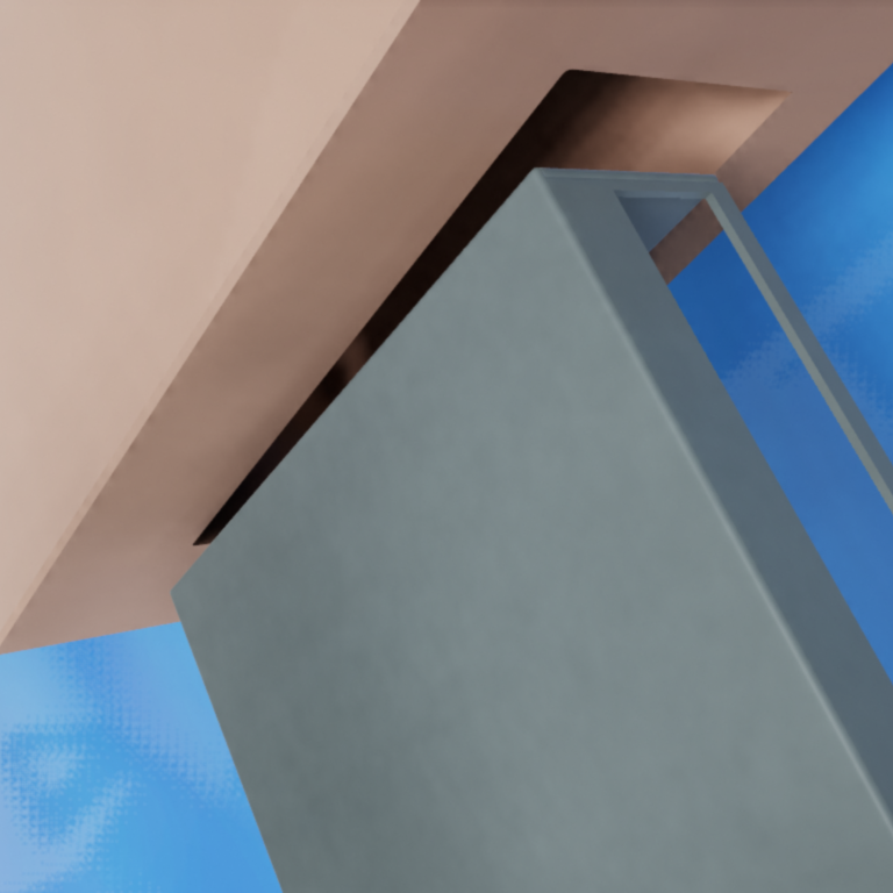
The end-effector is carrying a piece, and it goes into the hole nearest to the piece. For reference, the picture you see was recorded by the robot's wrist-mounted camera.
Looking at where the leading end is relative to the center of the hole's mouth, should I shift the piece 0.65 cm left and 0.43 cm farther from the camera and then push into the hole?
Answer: No. That move goes the wrong way. Shift the piece 0.65 cm right and 0.43 cm farther from the camera. Then guide it straight in.

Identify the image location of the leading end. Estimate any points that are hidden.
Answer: [405, 409]

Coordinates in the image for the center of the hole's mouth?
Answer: [451, 349]

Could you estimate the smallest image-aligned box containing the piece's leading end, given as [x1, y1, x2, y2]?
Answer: [167, 164, 716, 591]

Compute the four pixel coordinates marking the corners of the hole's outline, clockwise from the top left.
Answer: [566, 68], [792, 91], [382, 518], [191, 546]

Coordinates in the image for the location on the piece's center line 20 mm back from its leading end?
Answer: [492, 595]

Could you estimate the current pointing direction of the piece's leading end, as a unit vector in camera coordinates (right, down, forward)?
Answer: [-0.39, -0.85, 0.35]

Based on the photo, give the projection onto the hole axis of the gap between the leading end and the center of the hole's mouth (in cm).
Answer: 0.56

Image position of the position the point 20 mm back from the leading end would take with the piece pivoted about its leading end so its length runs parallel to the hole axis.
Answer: [488, 596]

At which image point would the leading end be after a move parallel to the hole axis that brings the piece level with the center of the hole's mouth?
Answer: [383, 360]

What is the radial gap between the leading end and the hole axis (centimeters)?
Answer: 0.78
